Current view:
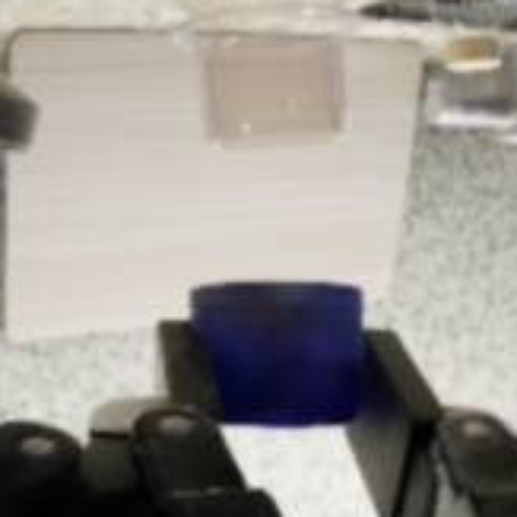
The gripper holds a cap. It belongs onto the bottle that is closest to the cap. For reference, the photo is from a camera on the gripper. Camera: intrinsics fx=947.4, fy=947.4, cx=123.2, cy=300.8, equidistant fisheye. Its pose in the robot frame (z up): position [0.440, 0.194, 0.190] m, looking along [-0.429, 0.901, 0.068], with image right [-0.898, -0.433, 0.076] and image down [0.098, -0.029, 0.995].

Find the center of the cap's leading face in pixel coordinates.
(276, 290)
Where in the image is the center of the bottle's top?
(277, 142)
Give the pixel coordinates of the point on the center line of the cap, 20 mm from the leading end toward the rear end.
(275, 405)
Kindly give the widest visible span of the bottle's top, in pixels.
152 px
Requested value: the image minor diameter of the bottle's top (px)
13 px
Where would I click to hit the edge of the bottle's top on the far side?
(277, 148)
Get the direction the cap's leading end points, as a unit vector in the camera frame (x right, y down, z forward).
[0.01, -1.00, 0.10]
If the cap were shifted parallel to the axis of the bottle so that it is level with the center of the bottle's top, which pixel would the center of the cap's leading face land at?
(265, 147)
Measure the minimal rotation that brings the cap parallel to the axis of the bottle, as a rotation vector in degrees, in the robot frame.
[-6, -9, 0]
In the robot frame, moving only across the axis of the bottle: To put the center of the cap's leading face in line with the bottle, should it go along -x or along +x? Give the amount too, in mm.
+x, 3.0 mm
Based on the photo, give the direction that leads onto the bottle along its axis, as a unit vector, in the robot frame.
[0.00, 0.00, -1.00]
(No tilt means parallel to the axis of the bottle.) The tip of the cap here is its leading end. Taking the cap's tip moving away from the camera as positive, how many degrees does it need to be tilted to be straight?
-10.2°
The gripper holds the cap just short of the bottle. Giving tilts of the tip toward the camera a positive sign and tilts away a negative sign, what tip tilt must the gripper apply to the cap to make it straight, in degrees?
+10.2°
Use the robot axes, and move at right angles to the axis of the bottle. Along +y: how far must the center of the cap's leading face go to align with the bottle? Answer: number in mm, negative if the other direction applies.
-7.8
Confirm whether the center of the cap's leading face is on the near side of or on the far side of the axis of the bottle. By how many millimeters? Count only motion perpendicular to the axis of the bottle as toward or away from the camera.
Hard to tell from this view: somewhere between 4.0 mm to the near side and 21.0 mm to the far side. A closer look or another angle would help.
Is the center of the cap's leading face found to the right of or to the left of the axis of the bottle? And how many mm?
Left, 2.0 mm
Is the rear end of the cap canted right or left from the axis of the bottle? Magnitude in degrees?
Left, 3.5 degrees
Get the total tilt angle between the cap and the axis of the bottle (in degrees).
10.8 degrees
